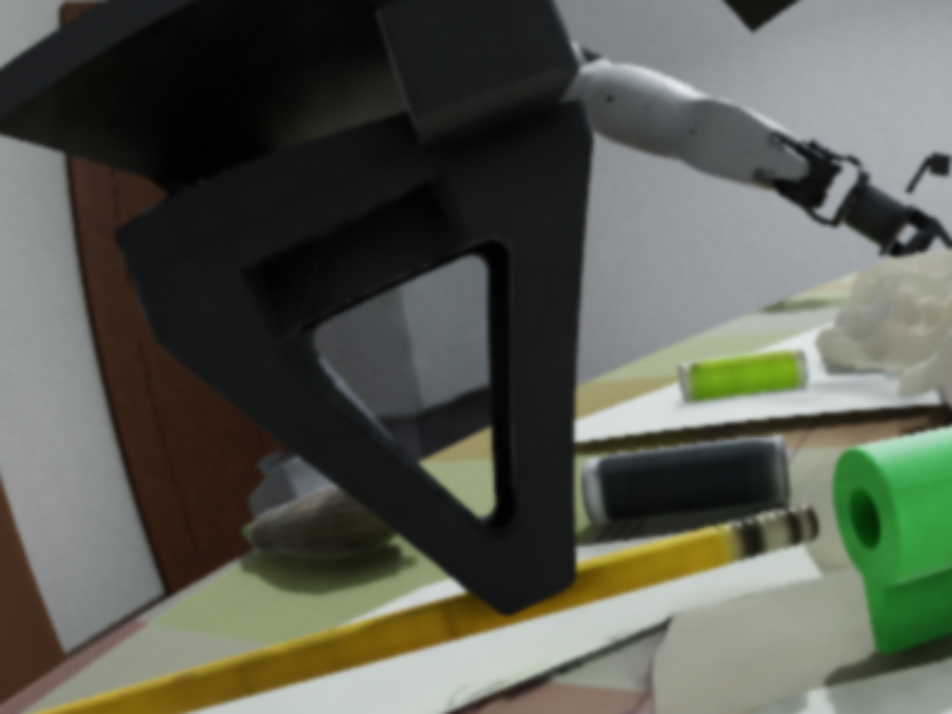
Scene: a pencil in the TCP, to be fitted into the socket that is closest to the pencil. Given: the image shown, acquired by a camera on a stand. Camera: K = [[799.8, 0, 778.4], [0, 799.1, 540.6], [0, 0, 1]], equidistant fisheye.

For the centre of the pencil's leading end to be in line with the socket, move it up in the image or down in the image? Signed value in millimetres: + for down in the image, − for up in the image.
2.0
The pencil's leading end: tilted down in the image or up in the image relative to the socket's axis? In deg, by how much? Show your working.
Leading end at [811, 521]
50 mm back along its center line: [559, 589]
If it were straight, that would be at [558, 585]
The difference has a component of 4.4 px down in the image
At about 5.56 px/mm, that's 4.4 / 5.56 = 0.8 mm
Its back end leans asin(0.8 / 50) = 1° that way, so its leading end points up in the image
So: Up, 1 degree
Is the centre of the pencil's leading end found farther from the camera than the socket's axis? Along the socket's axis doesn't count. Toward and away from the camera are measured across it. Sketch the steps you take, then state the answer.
Leading end at [811, 521], socket at [864, 518]
Gap along the axis ≈ 9.1 mm
Pushed straight in, it lands at [852, 510]
Its miss has a component of 9.5 px farther from the camera
Scale that way ≈ 2.13 px/mm
Offset = 9.5 / 2.13 = 4.5 mm
So: Yes
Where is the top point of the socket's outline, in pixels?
[856, 487]
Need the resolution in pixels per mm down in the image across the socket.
5.1
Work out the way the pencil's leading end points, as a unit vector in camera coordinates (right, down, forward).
[0.92, -0.25, 0.31]
